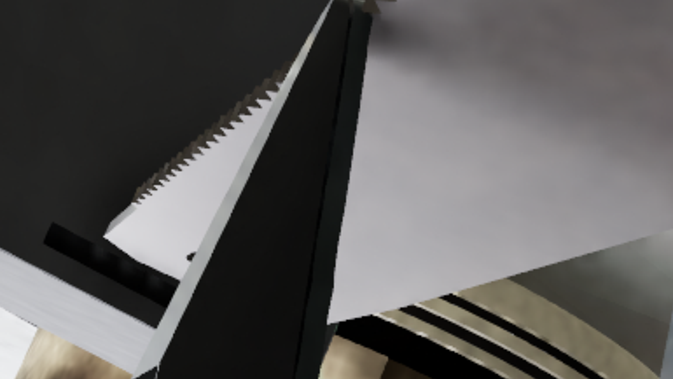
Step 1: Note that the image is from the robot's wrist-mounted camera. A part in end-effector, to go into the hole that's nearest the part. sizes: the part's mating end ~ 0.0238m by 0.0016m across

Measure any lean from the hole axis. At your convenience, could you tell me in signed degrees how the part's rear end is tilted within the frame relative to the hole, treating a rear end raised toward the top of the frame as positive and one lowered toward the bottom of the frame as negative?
+4°

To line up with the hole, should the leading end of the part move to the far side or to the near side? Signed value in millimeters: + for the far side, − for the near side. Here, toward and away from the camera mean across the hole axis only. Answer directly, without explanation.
-4

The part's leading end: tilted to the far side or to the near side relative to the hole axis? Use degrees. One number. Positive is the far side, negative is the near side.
12

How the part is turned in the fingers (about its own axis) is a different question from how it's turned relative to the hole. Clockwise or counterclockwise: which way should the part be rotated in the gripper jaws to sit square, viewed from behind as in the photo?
Counterclockwise

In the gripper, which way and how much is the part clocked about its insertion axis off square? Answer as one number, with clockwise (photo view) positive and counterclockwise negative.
7°

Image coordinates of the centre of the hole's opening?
(146, 284)

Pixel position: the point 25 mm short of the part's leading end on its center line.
(248, 256)

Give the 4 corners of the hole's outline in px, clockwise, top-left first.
(52, 221), (246, 324), (237, 345), (42, 243)

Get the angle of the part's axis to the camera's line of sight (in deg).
12

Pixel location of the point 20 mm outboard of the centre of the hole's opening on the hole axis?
(222, 275)

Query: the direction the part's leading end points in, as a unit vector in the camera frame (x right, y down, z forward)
[-0.23, 0.15, 0.96]

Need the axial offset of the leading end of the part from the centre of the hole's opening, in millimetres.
5

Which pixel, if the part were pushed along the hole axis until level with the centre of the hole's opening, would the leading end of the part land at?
(181, 282)

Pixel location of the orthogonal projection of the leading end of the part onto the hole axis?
(163, 282)
